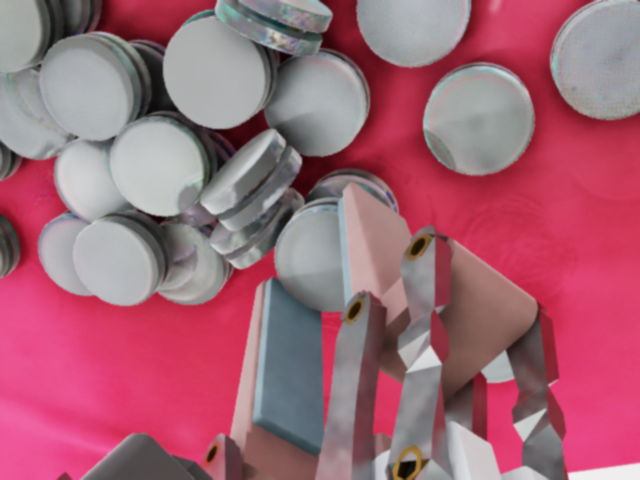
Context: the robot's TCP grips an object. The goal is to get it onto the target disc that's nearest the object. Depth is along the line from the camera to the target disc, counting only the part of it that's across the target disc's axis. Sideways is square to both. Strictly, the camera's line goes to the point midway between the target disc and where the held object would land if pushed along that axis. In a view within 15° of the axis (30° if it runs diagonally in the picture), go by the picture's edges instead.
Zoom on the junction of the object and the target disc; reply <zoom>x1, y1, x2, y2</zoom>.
<zoom>240, 130, 420, 310</zoom>
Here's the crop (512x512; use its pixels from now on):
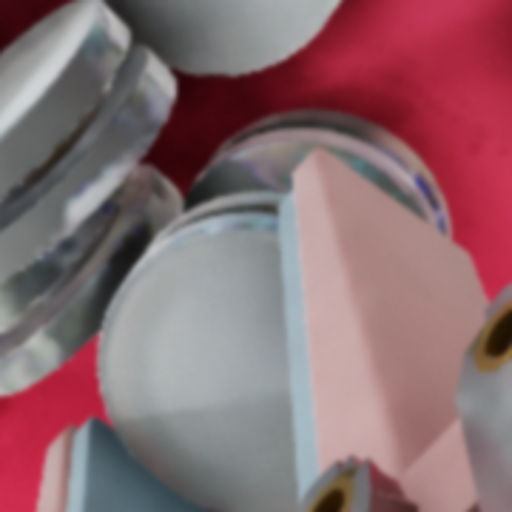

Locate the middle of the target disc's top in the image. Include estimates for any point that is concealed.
[300, 273]

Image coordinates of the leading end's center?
[270, 334]

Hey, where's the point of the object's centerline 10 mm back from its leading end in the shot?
[255, 367]

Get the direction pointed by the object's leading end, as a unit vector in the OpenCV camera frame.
[0.18, -0.35, 0.92]

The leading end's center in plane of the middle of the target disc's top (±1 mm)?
No

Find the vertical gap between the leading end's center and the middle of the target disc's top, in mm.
18.4

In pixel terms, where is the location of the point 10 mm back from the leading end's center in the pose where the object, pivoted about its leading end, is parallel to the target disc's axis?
[252, 371]

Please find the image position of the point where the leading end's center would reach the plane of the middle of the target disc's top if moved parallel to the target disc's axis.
[301, 272]
